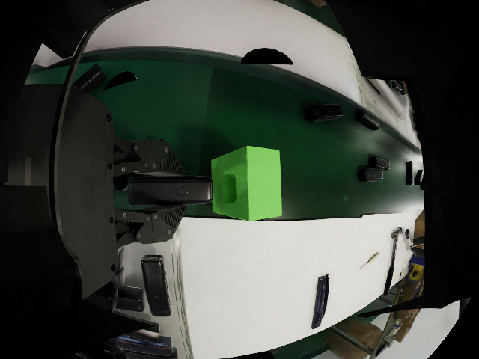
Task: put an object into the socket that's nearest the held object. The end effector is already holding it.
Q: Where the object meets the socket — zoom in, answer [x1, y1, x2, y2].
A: [90, 100, 270, 280]
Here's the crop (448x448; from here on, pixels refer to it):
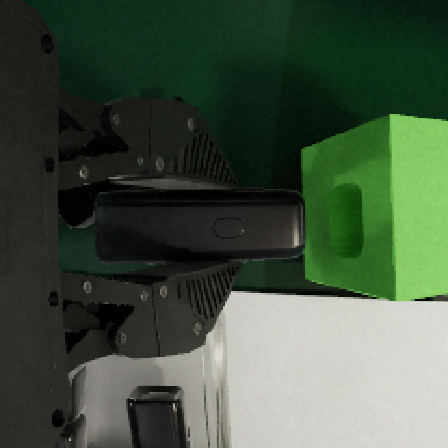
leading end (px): [300, 222]
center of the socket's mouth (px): [345, 220]
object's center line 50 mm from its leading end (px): [197, 224]
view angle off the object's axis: 76.3°
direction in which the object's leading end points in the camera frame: [0.92, -0.01, 0.39]
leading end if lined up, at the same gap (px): [313, 221]
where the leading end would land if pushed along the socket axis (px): [331, 221]
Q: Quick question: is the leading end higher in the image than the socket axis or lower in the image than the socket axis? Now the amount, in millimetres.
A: lower, 0.2 mm
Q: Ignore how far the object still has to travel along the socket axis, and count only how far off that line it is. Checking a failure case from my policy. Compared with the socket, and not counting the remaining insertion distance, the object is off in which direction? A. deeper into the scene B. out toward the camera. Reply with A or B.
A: A
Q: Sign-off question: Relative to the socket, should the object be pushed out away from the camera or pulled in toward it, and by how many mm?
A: In toward the camera, 15.2 mm
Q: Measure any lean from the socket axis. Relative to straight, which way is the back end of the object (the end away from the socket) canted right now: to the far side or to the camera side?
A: Far side
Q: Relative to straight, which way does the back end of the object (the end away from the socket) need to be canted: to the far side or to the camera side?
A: Camera side
